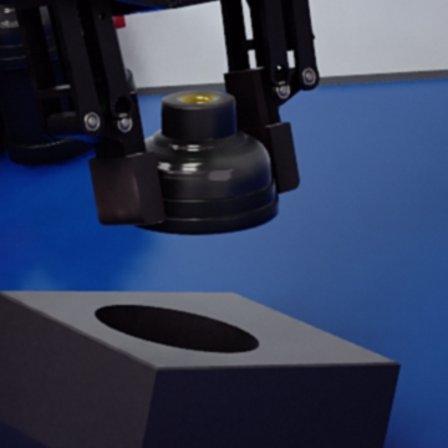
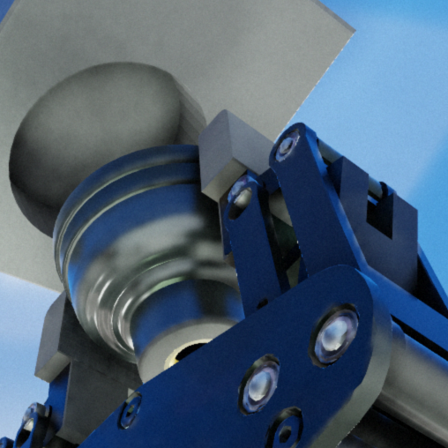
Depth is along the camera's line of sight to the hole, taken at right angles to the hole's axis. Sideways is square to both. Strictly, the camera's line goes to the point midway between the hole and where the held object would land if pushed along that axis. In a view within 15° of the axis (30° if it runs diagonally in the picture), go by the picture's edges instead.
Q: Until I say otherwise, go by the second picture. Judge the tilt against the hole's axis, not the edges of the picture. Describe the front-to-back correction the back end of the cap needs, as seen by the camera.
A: Leaning toward the camera

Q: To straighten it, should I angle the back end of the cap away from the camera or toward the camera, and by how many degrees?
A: Toward the camera, 2 degrees

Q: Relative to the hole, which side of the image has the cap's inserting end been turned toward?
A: Right

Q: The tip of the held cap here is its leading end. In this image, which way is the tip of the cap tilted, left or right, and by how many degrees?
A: Right, 13 degrees
